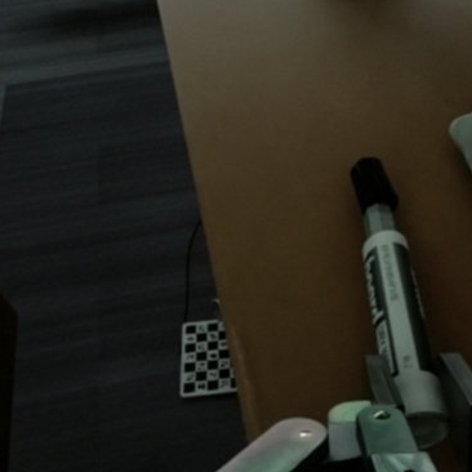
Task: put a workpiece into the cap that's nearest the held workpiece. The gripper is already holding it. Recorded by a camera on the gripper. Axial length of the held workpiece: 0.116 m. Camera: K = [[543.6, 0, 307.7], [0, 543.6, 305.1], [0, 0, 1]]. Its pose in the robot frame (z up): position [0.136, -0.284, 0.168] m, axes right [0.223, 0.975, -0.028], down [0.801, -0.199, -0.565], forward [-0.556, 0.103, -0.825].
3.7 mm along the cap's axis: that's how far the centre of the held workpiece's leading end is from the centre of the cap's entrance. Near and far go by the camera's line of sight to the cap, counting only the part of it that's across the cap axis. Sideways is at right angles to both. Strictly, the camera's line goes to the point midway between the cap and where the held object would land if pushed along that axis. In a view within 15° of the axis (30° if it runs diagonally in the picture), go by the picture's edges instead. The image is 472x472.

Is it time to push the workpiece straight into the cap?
Not yet. Tilt the workpiece's rear end 5° right and 16° away from the camera, pivoting on its leading end. Shift the workpiece 2.2 mm right and 1.2 mm towards the camera. Then slide it straight in.

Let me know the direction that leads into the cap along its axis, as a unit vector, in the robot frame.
[-1.00, 0.03, 0.00]

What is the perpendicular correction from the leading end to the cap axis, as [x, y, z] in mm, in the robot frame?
[0.0, 1.7, 1.9]

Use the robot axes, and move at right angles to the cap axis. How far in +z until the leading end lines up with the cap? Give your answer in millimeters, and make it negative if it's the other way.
1.9

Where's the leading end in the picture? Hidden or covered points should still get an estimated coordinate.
(378, 215)

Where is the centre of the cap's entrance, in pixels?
(380, 206)

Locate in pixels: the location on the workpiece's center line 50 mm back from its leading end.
(392, 286)

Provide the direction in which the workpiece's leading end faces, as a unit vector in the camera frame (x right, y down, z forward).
[-0.01, -0.66, 0.75]

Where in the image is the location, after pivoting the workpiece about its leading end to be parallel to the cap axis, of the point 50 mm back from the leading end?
(412, 304)

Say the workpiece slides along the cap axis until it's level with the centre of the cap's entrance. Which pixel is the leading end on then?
(376, 210)

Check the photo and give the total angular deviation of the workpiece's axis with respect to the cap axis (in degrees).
17°
